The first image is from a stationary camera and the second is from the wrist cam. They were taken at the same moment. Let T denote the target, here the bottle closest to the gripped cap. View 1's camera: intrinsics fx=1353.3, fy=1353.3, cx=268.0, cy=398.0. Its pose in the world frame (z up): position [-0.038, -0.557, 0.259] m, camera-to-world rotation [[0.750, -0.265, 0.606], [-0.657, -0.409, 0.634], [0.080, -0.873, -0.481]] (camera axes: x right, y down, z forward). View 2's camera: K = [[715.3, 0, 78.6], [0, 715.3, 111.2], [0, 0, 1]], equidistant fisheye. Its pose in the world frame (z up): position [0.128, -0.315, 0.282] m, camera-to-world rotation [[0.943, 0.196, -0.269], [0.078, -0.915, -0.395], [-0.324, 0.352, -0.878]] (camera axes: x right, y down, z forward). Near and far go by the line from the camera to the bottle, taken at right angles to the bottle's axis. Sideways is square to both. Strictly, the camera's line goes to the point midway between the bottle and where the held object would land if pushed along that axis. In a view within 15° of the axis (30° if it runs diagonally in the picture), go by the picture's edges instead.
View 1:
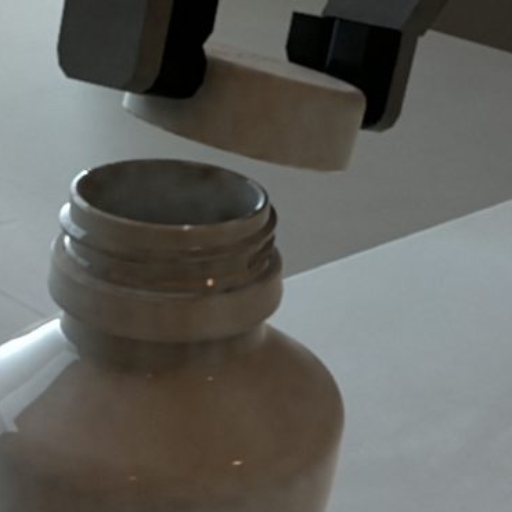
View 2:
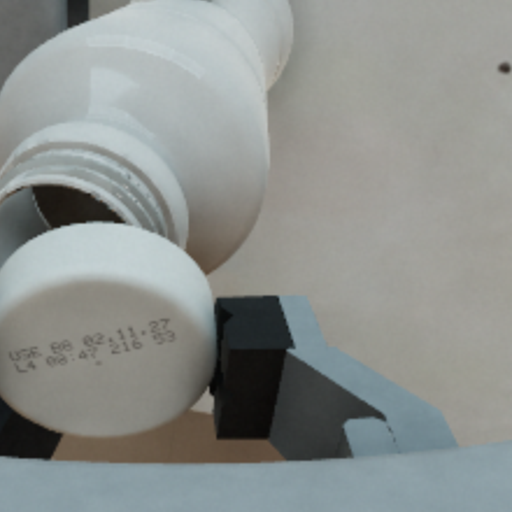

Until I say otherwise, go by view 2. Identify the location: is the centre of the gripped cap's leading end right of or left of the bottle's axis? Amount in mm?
11.1 mm right

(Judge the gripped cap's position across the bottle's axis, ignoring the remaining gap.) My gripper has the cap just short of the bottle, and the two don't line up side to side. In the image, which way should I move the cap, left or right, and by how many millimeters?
Left, 11.1 mm

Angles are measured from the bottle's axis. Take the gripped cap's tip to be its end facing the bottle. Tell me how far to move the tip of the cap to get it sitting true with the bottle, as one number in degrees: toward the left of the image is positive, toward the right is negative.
-14.3°

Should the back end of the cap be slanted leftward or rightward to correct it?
It should be slanted leftward.

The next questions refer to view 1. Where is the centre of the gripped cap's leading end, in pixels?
[236, 137]

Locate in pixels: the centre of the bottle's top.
[170, 190]

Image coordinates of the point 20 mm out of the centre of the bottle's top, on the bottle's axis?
[176, 70]

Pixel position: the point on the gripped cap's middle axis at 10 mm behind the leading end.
[252, 78]

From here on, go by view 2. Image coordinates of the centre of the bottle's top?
[61, 259]

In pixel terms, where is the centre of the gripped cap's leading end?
[101, 315]

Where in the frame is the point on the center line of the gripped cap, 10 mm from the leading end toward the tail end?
[98, 353]

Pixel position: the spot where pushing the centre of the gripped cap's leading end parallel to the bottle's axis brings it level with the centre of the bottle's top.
[115, 288]

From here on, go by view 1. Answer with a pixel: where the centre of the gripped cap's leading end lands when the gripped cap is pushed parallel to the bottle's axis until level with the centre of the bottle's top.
[232, 185]

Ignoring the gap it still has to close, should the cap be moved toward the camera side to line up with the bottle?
Yes

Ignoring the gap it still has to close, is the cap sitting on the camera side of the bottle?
No

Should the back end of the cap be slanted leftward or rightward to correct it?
It should be slanted leftward.

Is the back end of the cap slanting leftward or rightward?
It slants rightward.
